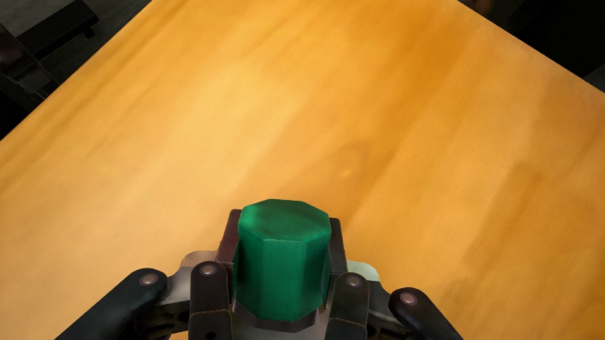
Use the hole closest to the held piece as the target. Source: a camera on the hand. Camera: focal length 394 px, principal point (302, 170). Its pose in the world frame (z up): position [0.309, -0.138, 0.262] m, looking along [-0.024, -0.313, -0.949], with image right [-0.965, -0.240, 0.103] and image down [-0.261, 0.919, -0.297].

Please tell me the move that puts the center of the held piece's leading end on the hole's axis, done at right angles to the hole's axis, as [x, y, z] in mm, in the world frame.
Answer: [-0.1, 0.1, 0.2]
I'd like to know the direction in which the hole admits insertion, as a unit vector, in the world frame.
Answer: [-0.11, 0.89, -0.44]
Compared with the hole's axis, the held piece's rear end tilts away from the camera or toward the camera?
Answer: toward
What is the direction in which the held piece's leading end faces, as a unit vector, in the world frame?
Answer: [-0.16, 0.78, -0.61]
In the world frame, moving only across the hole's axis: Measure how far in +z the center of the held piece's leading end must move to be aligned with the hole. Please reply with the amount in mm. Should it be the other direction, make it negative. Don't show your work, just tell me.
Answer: 0.2
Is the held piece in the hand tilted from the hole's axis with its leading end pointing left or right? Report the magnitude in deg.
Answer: 3° right
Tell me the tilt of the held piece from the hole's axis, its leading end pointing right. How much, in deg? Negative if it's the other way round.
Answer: 3
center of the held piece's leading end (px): (278, 292)
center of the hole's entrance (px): (276, 307)
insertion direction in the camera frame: [-0.15, 0.98, 0.14]
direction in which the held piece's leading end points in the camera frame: [-0.09, 0.94, 0.34]
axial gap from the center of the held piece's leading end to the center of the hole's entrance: 7.1 mm
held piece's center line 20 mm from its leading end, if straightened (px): (285, 250)
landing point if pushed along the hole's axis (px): (276, 307)
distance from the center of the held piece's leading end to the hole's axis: 0.2 mm
